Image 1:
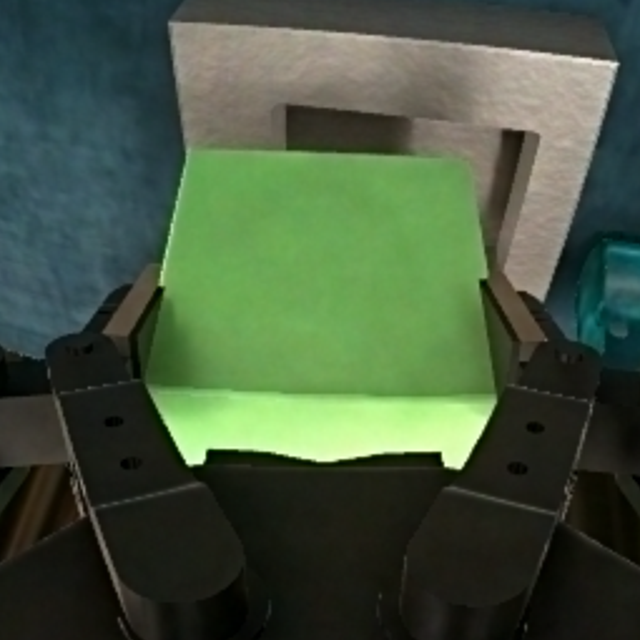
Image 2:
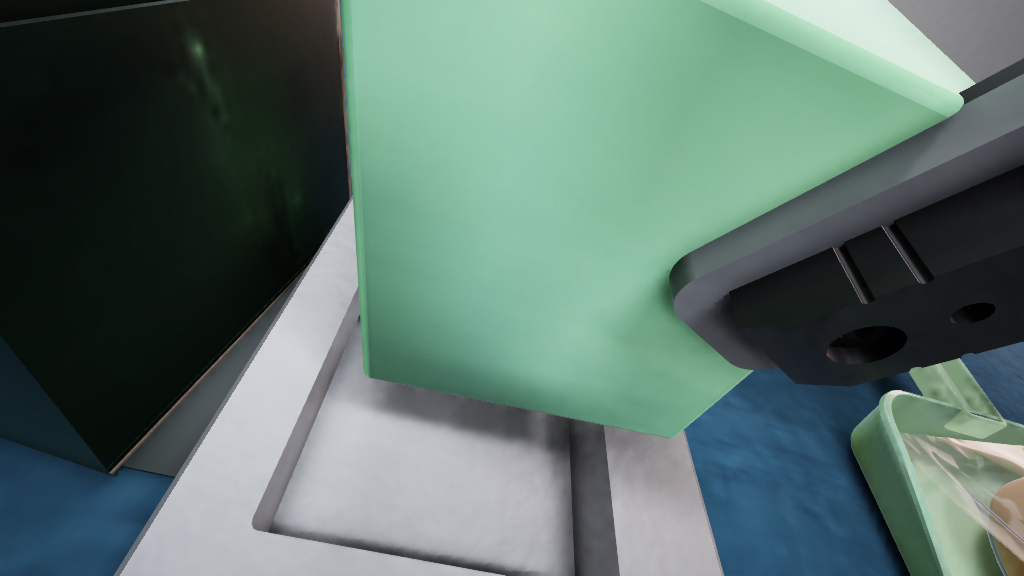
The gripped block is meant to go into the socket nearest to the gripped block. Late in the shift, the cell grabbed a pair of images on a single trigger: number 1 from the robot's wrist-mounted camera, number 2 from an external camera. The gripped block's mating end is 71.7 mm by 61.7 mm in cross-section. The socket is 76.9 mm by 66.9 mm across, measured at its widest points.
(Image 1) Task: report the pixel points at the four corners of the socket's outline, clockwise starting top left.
(267, 102), (542, 129), (500, 289), (277, 265)
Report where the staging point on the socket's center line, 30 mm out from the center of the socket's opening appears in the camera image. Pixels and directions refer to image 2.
(514, 293)
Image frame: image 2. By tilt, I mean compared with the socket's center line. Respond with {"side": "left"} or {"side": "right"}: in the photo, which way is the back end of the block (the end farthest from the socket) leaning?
{"side": "left"}
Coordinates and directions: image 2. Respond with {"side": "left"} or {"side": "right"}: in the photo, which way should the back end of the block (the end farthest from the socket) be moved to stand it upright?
{"side": "right"}
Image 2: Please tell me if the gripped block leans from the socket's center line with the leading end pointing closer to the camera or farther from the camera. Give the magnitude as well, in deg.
farther, 7 deg
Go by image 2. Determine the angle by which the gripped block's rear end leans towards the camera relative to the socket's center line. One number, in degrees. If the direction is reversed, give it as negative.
7
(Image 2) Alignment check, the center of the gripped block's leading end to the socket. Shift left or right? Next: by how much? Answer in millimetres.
left, 1.9 mm
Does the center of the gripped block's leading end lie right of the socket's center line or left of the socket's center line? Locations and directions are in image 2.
right
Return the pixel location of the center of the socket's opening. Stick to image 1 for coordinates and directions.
(396, 206)
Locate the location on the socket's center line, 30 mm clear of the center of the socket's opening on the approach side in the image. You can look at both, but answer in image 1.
(388, 279)
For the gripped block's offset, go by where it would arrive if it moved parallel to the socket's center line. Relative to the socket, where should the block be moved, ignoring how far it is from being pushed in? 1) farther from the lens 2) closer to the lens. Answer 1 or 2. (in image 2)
2
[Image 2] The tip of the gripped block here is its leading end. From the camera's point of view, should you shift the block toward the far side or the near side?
The near side
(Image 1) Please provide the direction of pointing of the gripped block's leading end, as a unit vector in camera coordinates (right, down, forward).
[0.04, -0.70, 0.71]
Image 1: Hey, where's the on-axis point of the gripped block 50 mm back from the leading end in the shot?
(314, 390)
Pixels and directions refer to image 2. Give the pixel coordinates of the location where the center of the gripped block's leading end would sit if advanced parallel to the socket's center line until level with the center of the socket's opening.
(505, 331)
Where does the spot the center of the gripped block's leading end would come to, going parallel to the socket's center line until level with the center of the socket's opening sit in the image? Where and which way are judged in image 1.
(335, 182)
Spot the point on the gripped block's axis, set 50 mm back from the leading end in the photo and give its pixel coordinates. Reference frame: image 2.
(610, 67)
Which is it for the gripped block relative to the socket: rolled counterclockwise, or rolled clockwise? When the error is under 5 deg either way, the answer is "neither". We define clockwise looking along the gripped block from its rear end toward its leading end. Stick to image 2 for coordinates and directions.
neither
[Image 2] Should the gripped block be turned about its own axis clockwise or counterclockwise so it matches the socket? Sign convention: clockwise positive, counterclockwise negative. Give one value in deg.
-1
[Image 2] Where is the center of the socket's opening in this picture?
(472, 382)
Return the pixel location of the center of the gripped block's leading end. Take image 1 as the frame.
(325, 228)
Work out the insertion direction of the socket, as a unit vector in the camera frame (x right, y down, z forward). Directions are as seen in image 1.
[0.14, -0.62, 0.77]
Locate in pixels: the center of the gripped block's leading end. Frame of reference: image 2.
(531, 278)
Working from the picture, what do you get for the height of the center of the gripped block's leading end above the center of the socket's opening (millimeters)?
19.9 mm
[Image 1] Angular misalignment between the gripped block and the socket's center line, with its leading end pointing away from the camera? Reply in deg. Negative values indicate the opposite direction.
-5
